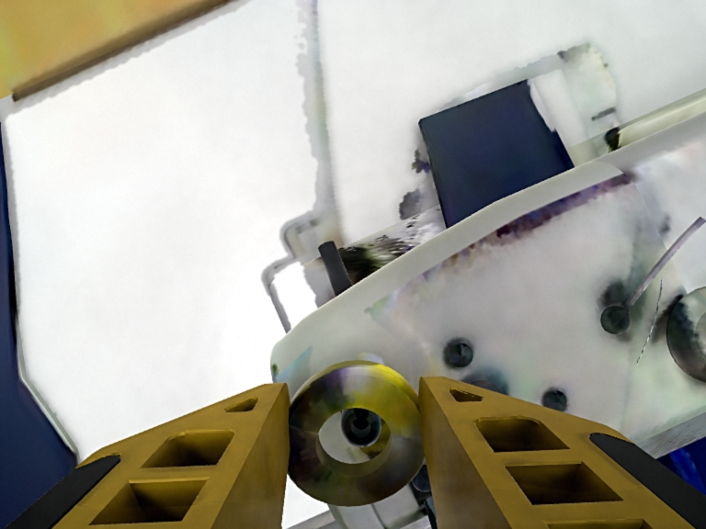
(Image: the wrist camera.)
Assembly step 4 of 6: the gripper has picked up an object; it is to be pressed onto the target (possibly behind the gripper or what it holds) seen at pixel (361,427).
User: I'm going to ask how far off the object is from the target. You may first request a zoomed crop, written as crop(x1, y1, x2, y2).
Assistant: crop(220, 269, 480, 529)
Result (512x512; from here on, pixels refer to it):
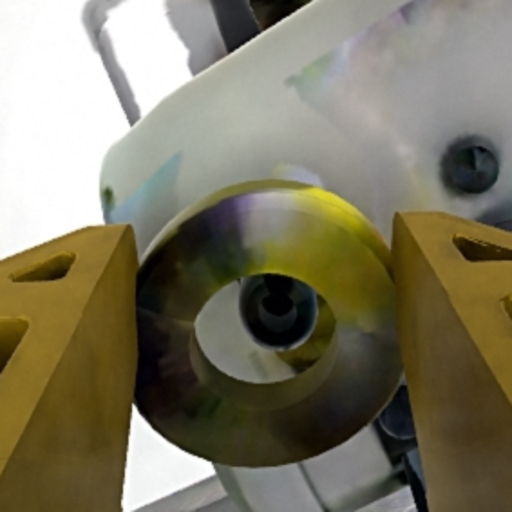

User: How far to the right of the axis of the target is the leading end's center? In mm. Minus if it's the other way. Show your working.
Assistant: Leading end at (261, 316), target at (278, 312)
Gap along the axis ≈ 10.5 mm
Pushed straight on, it lands at (262, 286)
Its miss has a component of 16.3 px to the left
Scale that way ≈ 7.19 px/mm
Offset = 16.3 / 7.19 = 2.3 mm
Final answer: -2.3

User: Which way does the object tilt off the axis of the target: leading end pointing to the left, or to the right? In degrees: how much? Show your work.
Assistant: Leading end at (261, 316)
10 mm back along its center line: (262, 367)
If it were straight, that would be at (261, 350)
The difference has a component of 0.8 px to the right
At about 8.88 px/mm, that's 0.8 / 8.88 = 0.1 mm
Its rear end leans asin(0.1 / 10) = 1° that way, so its leading end points to the left
Final answer: left, 1°

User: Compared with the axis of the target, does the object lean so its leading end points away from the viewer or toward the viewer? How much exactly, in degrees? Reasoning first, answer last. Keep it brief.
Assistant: Leading end at (261, 316)
10 mm back along its center line: (262, 367)
If it were straight, that would be at (261, 350)
The difference has a component of 17.8 px away from the viewer
At about 9.03 px/mm, that's 17.8 / 9.03 = 2.0 mm
Its rear end leans asin(2.0 / 10) = 12° that way, so its leading end points toward the viewer
Final answer: toward, 12°

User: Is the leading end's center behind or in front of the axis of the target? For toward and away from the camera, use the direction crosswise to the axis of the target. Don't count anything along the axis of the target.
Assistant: in front

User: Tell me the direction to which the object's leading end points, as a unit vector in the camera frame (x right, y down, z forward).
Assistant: [-0.01, -0.16, 0.99]
